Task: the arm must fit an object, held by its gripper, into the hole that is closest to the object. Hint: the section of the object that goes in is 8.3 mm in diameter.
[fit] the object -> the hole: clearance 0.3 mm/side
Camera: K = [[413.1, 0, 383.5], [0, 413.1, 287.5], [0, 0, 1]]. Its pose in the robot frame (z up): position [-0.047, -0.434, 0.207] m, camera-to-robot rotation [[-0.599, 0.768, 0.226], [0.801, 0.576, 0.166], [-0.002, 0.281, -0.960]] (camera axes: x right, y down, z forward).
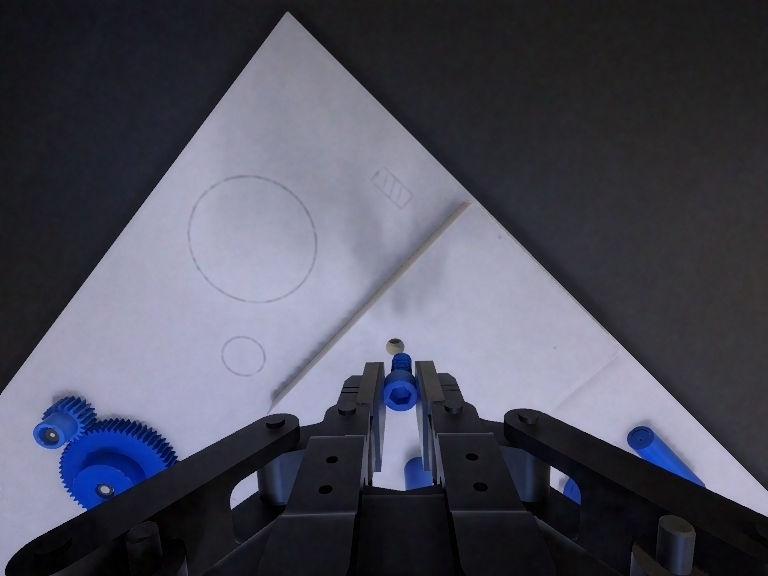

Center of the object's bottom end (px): (401, 361)
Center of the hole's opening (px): (395, 347)
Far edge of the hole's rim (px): (395, 355)
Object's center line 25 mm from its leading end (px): (400, 391)
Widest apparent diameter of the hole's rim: 18 px
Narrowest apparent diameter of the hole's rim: 17 px
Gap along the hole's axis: 27 mm
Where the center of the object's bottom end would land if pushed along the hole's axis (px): (399, 335)
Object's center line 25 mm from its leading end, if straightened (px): (404, 392)
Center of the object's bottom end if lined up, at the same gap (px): (396, 374)

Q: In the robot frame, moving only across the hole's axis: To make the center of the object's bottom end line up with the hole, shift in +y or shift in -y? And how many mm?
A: +y, 2 mm

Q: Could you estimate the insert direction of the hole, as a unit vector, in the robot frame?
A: [0.00, 0.00, -1.00]

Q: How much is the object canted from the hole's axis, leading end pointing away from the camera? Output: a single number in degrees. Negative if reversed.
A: +1

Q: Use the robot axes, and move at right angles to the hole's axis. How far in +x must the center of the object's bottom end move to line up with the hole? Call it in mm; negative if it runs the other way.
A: +6

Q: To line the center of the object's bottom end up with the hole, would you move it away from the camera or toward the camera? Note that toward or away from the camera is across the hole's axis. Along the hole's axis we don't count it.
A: Away

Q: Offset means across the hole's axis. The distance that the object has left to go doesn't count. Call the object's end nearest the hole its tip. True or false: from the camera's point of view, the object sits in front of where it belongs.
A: True

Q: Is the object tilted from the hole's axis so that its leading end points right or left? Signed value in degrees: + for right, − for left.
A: +4

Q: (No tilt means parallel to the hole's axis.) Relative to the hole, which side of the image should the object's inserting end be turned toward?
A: Left

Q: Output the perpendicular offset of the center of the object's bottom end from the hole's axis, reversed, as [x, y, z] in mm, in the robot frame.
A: [6.2, 1.9, 0.0]
